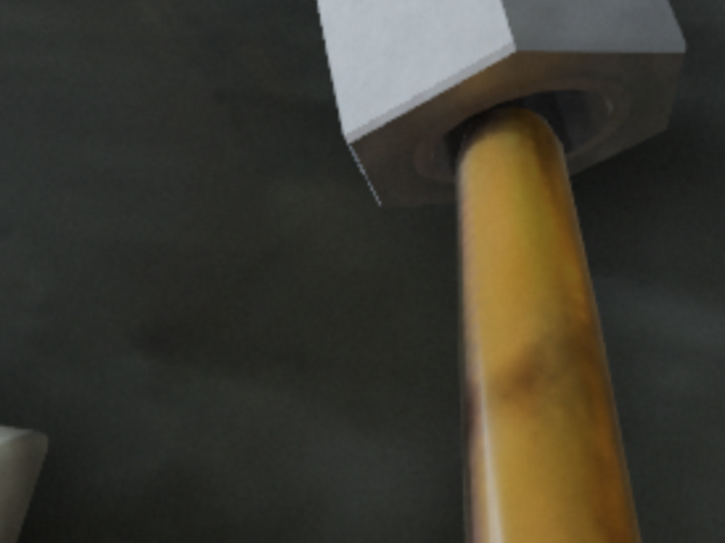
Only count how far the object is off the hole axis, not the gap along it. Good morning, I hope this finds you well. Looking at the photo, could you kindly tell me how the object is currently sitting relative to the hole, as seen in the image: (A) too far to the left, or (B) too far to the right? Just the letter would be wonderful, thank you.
A
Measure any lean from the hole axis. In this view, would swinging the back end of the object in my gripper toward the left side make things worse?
Yes
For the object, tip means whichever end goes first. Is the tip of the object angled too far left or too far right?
Too far right
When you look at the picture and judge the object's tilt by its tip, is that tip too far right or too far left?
The tip is too far right.
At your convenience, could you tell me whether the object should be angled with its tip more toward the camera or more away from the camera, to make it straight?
Toward
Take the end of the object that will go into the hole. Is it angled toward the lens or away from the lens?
Away from the lens
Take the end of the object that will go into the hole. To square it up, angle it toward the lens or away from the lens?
Toward the lens
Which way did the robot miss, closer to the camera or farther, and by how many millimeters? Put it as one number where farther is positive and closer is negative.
-4 mm
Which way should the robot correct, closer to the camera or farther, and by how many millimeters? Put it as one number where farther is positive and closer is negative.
+4 mm
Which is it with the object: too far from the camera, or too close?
Too close to the camera, 4 mm.
